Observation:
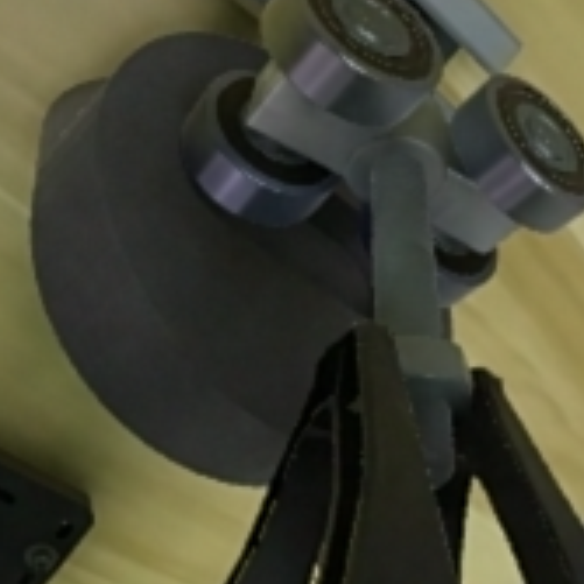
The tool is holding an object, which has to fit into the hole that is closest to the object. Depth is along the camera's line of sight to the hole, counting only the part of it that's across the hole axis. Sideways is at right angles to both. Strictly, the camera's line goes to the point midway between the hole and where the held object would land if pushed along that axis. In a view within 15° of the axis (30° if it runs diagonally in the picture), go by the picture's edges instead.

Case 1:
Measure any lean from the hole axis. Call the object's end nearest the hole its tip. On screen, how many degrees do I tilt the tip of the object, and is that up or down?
8°, up
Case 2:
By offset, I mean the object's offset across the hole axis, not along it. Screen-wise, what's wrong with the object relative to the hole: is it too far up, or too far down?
It's too far down on the screen.
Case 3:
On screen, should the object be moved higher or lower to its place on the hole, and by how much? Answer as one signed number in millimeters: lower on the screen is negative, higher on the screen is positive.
+2 mm
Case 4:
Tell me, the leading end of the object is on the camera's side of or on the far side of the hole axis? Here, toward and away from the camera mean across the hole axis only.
camera's side
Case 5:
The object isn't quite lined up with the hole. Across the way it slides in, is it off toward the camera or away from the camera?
toward
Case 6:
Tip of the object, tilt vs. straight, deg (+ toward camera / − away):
-7°
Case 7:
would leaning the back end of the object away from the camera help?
yes
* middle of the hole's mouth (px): [305, 220]
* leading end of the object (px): [336, 206]
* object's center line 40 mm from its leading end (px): [446, 99]
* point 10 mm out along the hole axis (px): [331, 202]
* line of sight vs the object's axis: 51 degrees
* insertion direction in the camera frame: [-0.74, 0.37, 0.57]
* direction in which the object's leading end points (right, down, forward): [-0.59, 0.42, 0.69]
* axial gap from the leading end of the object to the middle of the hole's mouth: 20 mm
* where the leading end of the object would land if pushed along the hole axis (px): [280, 245]
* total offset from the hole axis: 15 mm
